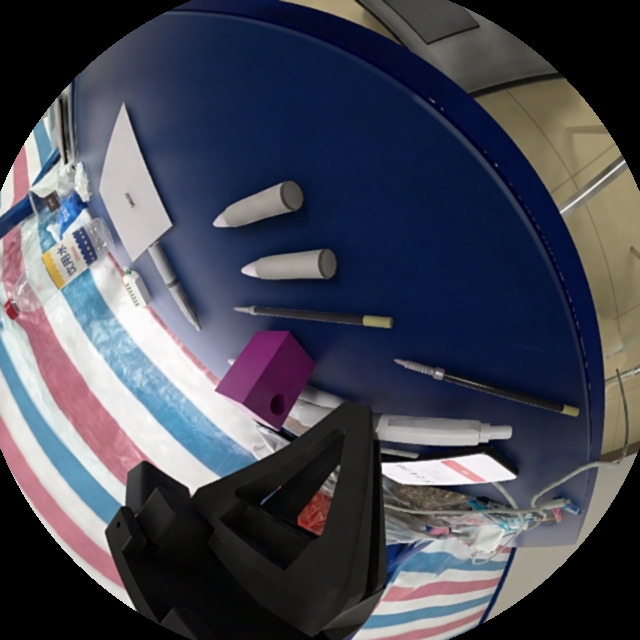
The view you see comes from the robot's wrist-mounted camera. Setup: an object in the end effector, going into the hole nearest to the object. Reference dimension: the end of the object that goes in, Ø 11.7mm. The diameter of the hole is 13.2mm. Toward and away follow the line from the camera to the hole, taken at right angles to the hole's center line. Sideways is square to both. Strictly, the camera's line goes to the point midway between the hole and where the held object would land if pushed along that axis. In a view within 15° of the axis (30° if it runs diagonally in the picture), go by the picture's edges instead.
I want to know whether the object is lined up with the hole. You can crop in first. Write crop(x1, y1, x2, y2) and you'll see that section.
crop(240, 340, 340, 440)
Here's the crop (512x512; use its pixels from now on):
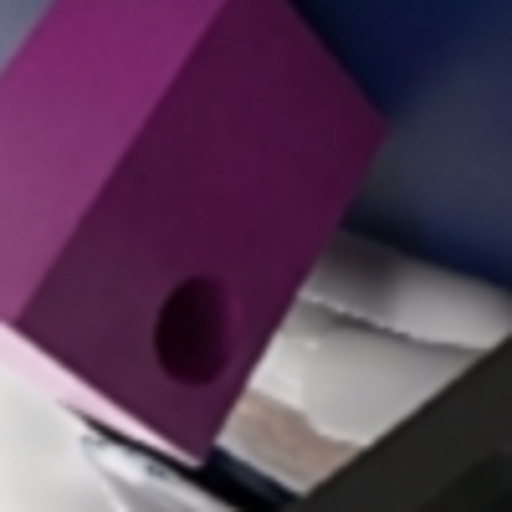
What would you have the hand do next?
Tilt the object's tail end 4 degrees toward the bottom of the picture and 3 degrees toward the viewer, pivoting on its leading end. Shift the object 0.8 mm toward the top of the picture and 2.0 mm toward the viewer. Then slide it straight in.
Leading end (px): (337, 381)
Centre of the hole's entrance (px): (200, 330)
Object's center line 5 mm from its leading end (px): (377, 389)
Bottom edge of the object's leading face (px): (324, 435)
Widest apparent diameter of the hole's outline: 115 px
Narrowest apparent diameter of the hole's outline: 86 px
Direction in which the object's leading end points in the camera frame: [-0.81, 0.08, 0.57]
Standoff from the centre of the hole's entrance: 19.6 mm
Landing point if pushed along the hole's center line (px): (210, 341)
